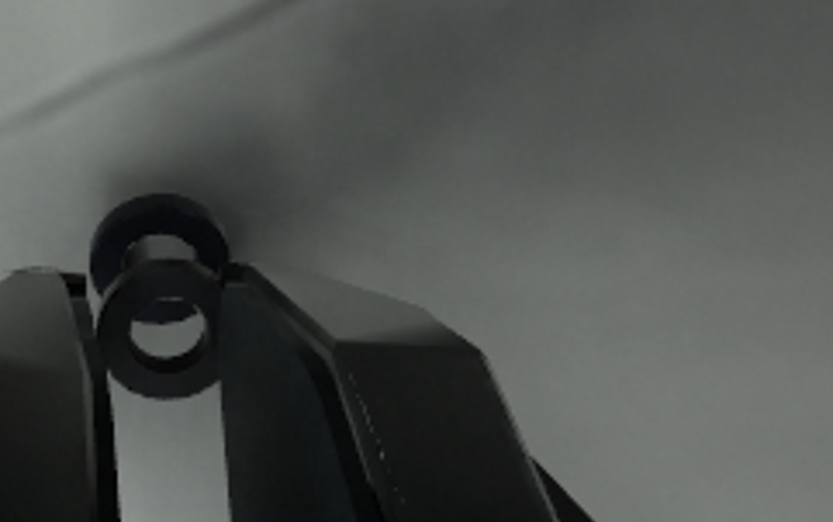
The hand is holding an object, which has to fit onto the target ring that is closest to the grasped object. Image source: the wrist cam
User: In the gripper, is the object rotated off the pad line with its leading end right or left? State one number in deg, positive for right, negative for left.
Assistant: 0
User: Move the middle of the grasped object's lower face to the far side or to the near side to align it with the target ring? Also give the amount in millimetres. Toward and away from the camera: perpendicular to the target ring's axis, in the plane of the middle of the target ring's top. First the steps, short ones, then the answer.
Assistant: Leading end at (166, 323), target ring at (159, 268)
Gap along the axis ≈ 3.5 mm
Pushed straight on, it lands at (163, 293)
Its miss has a component of 26.0 px to the far side
Scale that way ≈ 12.48 px/mm
Offset = 26.0 / 12.48 = 2.1 mm
=> 2.1 mm to the near side
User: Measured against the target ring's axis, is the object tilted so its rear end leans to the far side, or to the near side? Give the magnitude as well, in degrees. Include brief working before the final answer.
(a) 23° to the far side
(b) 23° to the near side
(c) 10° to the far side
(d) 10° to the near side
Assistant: Leading end at (166, 323)
10 mm back along its center line: (179, 388)
If it were straight, that would be at (176, 414)
The difference has a component of 24.4 px to the near side
At about 13.23 px/mm, that's 24.4 / 13.23 = 1.8 mm
Its rear end leans asin(1.8 / 10) = 10° that way, so its leading end points to the far side
=> d
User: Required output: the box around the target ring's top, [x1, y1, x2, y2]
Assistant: [89, 207, 230, 326]
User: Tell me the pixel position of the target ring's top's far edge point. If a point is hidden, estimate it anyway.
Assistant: (166, 326)
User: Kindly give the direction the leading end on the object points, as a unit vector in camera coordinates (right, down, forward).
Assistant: [-0.01, -0.37, 0.93]
